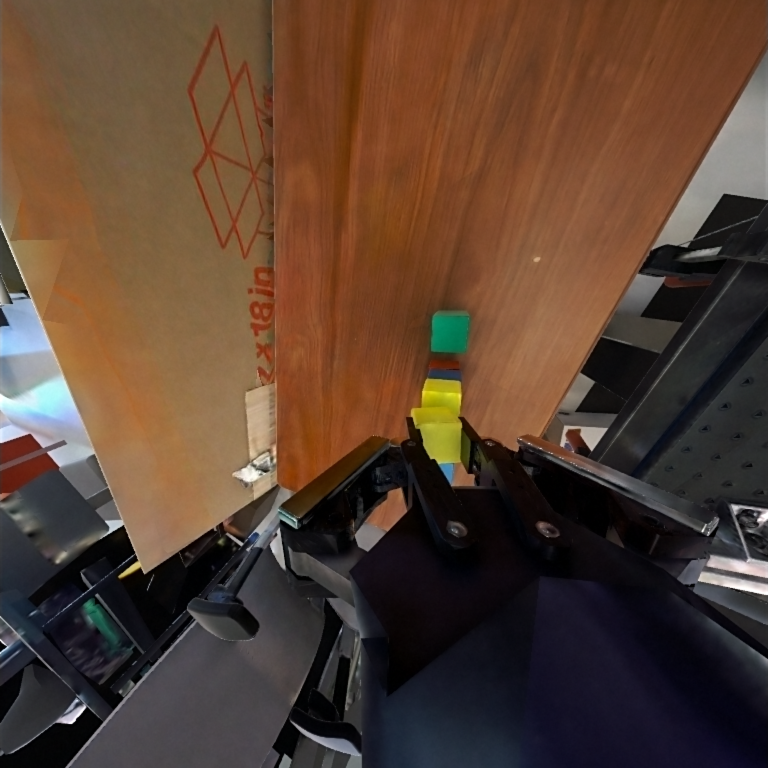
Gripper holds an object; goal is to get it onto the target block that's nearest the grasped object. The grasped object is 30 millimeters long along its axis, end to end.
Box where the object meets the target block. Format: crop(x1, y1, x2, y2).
crop(350, 360, 510, 520)
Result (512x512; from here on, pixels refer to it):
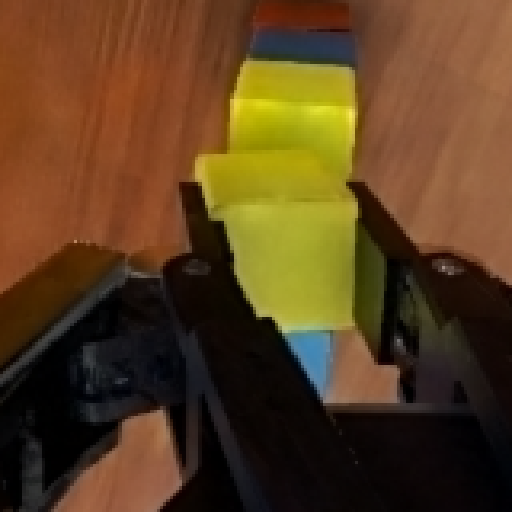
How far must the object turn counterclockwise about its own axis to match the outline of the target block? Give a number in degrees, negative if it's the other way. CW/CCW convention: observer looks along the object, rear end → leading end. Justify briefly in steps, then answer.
Across its leading end, its midline runs from (197, 211) to (320, 204)
Matched to the target block, that would run from (197, 207) to (320, 208)
So it's rolled about 4° counterclockwise
Answer: -4
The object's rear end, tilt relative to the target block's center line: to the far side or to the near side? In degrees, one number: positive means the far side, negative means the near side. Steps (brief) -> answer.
Leading end at (258, 207)
20 mm back along its center line: (276, 245)
If it were straight, that would be at (250, 256)
The difference has a component of 13.1 px to the near side
At about 4.02 px/mm, that's 13.1 / 4.02 = 3.3 mm
Its rear end leans asin(3.3 / 20) = 9° that way, so its leading end points to the far side
Answer: -9
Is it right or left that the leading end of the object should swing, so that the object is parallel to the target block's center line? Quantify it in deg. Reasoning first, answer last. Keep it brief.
Leading end at (258, 207)
20 mm back along its center line: (276, 245)
If it were straight, that would be at (250, 256)
The difference has a component of 24.8 px right
At about 4.9 px/mm, that's 24.8 / 4.9 = 5.1 mm
Its rear end leans asin(5.1 / 20) = 15° that way, so its leading end points left
Answer: 15 degrees right
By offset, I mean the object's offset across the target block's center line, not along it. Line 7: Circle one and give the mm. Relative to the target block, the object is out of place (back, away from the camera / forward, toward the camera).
Forward, toward the camera, 5.7 mm
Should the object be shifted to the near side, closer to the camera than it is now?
No
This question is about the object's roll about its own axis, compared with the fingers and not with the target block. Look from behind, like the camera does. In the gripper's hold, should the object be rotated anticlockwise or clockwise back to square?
It should be rotated clockwise by 3 degrees.
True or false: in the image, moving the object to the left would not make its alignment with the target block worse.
False
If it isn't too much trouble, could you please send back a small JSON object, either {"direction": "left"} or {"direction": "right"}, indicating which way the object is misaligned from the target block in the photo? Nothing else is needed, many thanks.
{"direction": "left"}
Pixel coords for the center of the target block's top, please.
(283, 216)
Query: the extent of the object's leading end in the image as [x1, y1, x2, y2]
[195, 146, 320, 266]
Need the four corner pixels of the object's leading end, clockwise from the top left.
(195, 153), (320, 146), (320, 260), (199, 266)
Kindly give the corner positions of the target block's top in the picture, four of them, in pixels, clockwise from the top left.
(230, 97), (358, 110), (332, 325), (219, 306)
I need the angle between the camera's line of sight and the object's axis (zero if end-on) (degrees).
25
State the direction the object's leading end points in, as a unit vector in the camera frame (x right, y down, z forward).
[0.01, -0.22, 0.97]
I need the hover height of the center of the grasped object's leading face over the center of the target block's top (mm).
7.6
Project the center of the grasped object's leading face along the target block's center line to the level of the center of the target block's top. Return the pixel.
(261, 191)
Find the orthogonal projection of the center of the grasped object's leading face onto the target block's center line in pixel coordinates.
(281, 233)
